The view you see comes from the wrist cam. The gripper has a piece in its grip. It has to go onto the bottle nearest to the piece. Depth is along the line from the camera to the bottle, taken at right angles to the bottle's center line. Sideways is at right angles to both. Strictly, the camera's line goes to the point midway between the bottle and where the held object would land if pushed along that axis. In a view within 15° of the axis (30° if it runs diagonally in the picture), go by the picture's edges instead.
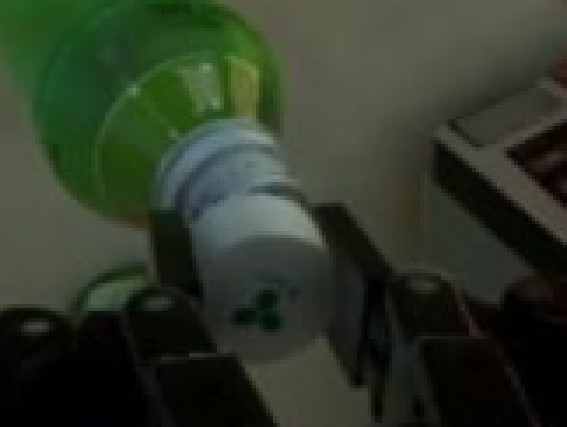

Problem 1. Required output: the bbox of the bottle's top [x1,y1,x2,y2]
[207, 182, 313, 282]
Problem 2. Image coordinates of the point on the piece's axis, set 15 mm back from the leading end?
(262, 297)
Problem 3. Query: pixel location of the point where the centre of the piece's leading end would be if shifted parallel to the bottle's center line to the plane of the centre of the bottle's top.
(239, 244)
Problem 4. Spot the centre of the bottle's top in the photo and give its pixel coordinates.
(261, 234)
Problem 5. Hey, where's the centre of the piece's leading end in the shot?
(249, 258)
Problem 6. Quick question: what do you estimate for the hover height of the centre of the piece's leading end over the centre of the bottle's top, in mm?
5 mm
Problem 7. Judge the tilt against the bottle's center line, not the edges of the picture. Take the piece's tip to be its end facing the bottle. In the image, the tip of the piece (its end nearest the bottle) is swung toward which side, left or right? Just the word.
right
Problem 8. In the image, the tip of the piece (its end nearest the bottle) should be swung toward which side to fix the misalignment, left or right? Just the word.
left
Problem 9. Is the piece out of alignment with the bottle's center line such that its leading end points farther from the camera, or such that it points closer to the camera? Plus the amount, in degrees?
farther, 16 degrees
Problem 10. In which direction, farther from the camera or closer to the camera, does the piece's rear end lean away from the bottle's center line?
closer
